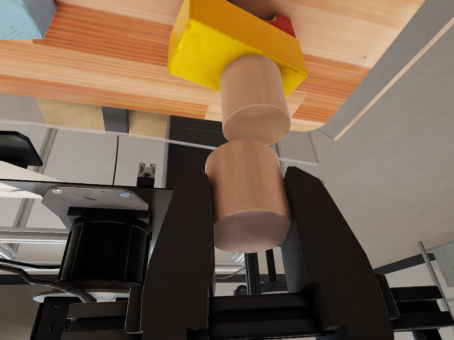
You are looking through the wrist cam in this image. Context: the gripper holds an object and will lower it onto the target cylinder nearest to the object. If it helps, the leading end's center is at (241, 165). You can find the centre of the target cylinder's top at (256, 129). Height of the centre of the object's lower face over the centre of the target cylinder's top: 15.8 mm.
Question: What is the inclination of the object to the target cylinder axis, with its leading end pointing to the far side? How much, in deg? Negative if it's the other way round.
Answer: +10

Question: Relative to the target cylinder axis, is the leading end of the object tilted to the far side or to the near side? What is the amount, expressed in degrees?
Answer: far side, 10°

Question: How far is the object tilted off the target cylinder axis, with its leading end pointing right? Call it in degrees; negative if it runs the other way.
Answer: -2

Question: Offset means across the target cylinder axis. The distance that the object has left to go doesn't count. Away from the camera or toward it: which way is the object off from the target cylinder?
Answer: away

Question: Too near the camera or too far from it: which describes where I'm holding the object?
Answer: Too far from it.
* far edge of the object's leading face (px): (245, 187)
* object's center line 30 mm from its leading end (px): (250, 233)
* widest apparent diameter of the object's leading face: 74 px
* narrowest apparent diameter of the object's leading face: 49 px
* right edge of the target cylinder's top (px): (291, 124)
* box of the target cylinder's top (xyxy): [222, 104, 291, 149]
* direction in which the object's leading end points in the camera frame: [-0.06, -0.75, 0.66]
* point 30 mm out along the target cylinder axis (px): (265, 193)
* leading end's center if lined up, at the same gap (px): (261, 160)
